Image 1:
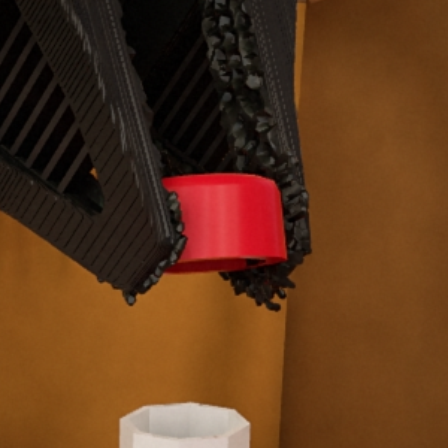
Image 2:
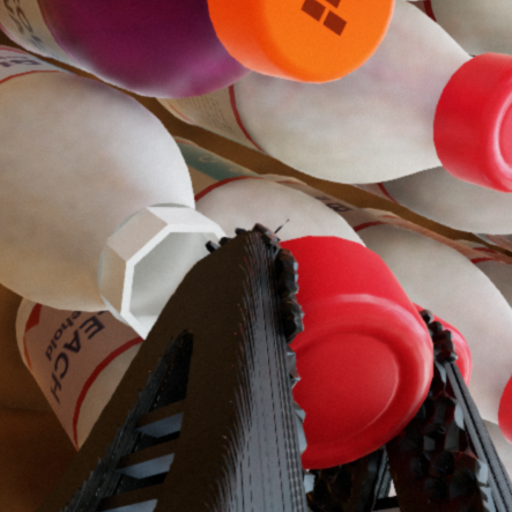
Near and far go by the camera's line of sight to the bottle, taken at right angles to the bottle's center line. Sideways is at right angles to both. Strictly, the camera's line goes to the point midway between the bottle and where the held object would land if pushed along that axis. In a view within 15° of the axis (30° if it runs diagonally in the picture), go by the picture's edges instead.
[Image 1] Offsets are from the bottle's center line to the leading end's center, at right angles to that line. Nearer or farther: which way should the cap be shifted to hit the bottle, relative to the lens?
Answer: Farther

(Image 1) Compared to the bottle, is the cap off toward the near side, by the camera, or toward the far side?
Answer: Toward the near side, 5.5 mm.

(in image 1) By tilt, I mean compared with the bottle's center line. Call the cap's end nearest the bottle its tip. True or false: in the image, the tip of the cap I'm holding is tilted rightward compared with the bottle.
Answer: True

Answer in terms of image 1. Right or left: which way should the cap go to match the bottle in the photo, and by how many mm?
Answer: Left, 3.1 mm

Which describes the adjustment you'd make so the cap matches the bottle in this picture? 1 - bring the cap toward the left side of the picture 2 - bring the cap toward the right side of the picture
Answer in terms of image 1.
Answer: 1

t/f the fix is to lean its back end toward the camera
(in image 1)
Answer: true
